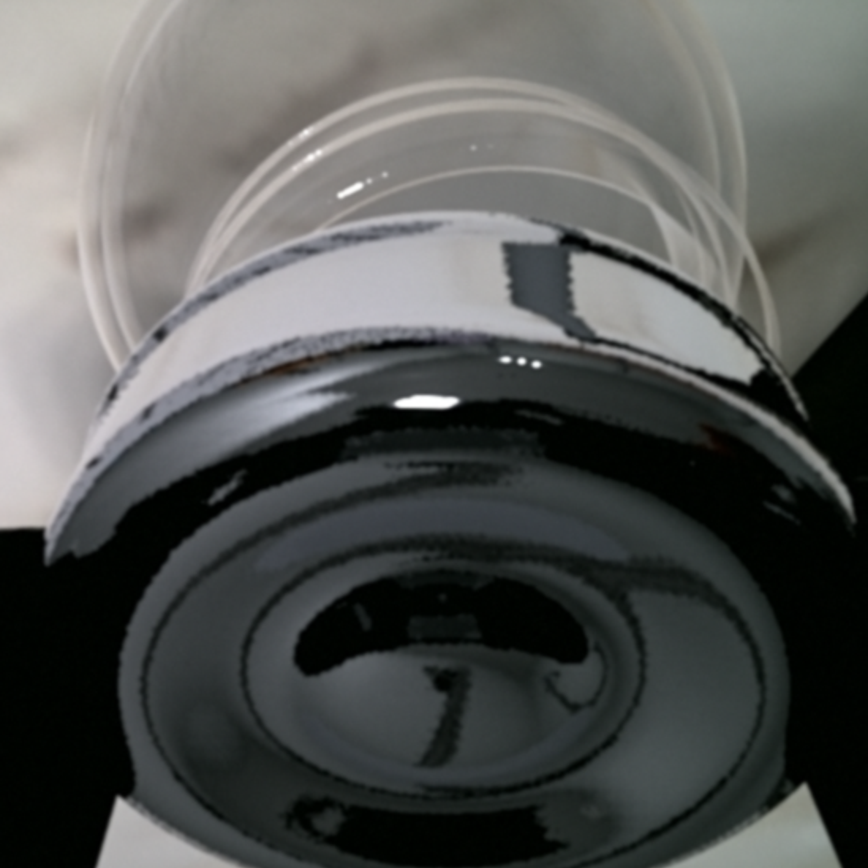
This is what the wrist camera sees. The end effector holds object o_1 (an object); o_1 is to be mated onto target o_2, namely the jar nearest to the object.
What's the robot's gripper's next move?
Tilt the object's tail end 7° right, pivoting on its leading end. Move the object 5 mm right and 4 mm towards the camera. Then push it straight on.
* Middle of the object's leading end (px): (439, 561)
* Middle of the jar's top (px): (480, 458)
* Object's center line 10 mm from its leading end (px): (442, 665)
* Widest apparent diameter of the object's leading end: 731 px
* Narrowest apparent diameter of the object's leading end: 557 px
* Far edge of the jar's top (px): (529, 656)
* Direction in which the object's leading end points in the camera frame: [0.04, -0.62, 0.78]
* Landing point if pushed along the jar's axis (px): (428, 511)
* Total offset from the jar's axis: 6 mm
